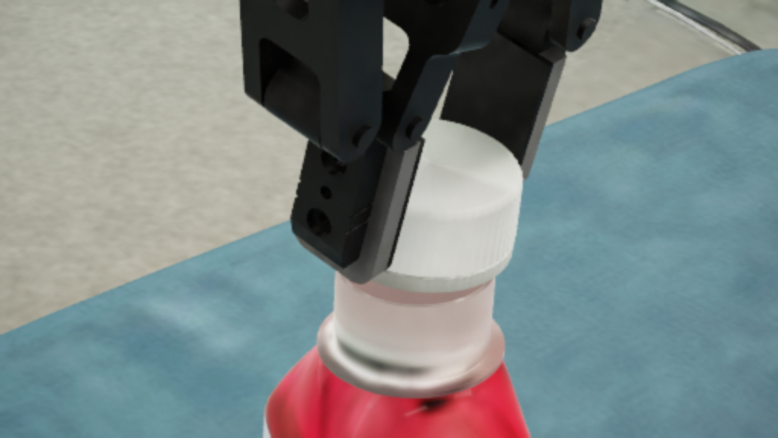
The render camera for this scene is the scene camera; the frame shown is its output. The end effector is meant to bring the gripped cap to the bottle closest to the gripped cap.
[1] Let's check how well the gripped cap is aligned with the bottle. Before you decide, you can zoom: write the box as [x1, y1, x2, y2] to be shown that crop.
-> [260, 120, 550, 410]
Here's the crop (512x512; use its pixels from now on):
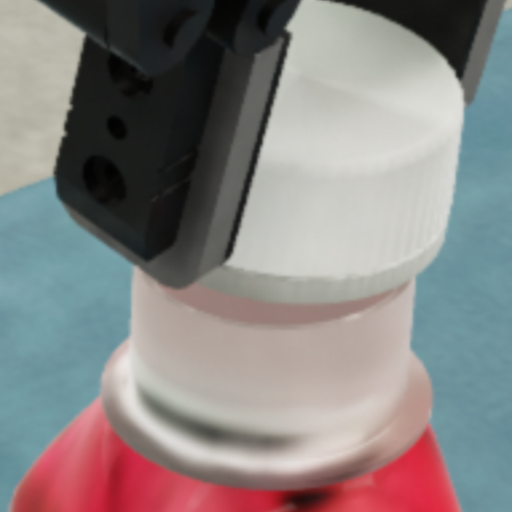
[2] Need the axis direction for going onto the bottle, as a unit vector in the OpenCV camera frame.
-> [-0.03, 0.85, 0.52]
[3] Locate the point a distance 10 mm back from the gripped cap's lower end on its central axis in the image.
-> [287, 141]
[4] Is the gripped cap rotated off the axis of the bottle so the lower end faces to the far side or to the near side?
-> far side
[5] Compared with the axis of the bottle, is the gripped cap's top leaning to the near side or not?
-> yes
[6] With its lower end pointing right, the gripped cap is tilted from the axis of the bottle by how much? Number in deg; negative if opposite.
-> -4
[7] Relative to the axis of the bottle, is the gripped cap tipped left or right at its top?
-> right
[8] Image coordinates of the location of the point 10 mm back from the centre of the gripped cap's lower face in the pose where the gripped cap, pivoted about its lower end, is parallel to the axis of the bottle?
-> [282, 139]
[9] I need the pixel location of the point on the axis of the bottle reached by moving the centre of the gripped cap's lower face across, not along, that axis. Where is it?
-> [276, 228]
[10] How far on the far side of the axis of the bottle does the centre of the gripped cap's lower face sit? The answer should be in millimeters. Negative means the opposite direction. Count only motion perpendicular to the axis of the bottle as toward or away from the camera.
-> 4
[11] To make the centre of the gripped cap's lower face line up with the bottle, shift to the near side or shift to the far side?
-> near side
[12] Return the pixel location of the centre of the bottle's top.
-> [275, 252]
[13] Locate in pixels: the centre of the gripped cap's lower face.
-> [279, 209]
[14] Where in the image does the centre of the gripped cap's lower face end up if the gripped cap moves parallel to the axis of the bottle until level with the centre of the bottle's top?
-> [278, 233]
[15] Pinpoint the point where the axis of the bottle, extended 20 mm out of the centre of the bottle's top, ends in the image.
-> [282, 111]
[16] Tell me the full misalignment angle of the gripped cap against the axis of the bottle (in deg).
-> 5
